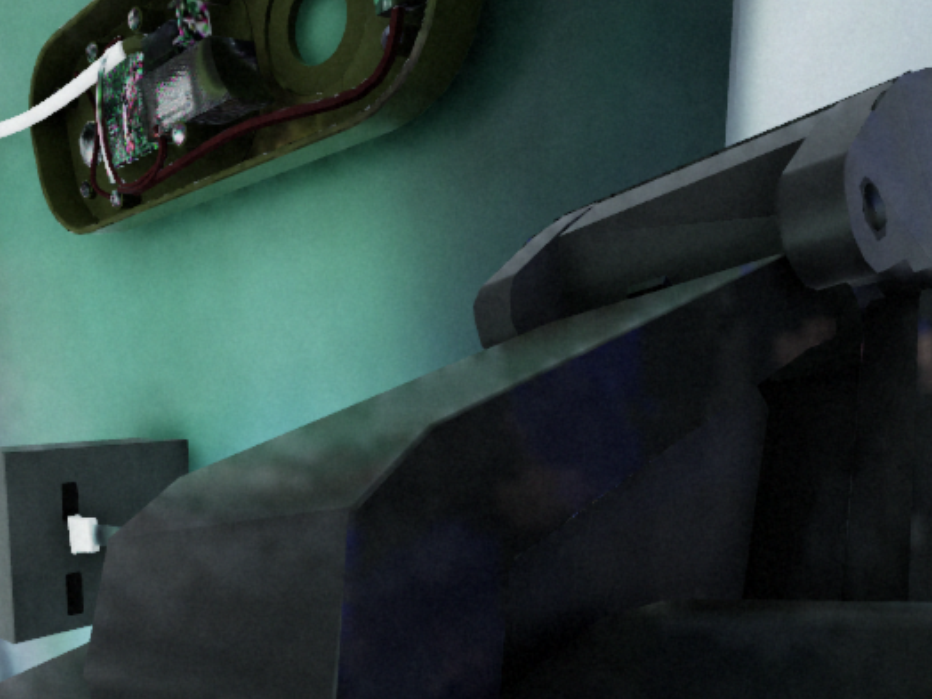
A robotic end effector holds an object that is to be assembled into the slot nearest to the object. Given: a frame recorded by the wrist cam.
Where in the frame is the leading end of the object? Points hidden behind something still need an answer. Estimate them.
[73, 534]

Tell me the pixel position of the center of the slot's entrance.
[70, 503]

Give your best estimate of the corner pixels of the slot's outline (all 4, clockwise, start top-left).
[61, 483], [77, 481], [79, 524], [63, 526]

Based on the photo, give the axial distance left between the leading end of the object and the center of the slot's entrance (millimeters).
7

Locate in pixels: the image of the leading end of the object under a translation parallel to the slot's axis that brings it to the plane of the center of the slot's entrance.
[62, 532]

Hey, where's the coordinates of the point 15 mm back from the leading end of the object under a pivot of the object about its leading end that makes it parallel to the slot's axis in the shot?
[95, 539]

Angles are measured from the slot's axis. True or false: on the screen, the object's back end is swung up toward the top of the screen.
True

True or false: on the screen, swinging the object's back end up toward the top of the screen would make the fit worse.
True

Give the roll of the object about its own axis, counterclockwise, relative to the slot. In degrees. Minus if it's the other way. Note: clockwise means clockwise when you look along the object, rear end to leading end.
1

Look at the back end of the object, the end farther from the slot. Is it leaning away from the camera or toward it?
Toward it

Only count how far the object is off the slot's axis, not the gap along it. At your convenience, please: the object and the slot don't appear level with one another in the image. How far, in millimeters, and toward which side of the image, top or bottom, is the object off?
Toward the bottom, 11 mm

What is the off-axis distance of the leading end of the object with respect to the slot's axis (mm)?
11
